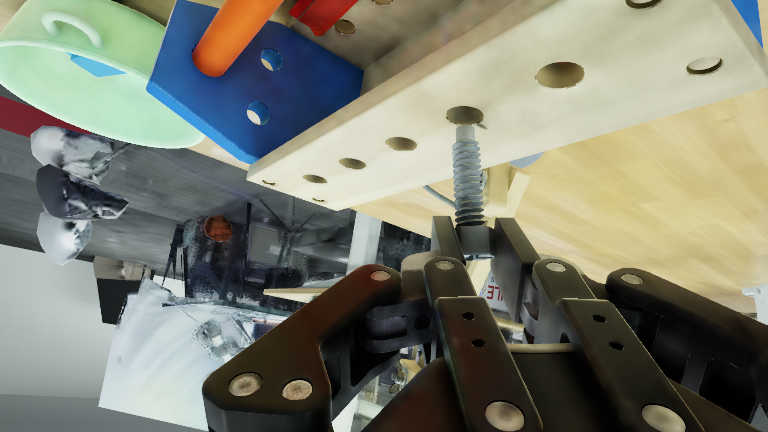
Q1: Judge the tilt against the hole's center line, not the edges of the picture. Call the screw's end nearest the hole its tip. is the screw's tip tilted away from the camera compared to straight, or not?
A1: no

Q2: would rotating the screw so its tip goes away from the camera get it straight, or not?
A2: yes

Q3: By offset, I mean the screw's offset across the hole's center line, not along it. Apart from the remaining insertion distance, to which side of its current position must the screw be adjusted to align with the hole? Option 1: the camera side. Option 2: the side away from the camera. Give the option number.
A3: 1

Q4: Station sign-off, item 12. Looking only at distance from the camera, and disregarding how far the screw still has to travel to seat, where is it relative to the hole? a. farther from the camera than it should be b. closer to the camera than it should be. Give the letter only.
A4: a

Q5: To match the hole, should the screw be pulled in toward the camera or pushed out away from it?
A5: Pulled in

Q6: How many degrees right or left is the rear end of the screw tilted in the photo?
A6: 8.2° right.

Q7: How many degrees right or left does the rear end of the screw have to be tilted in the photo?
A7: 8.2° left.
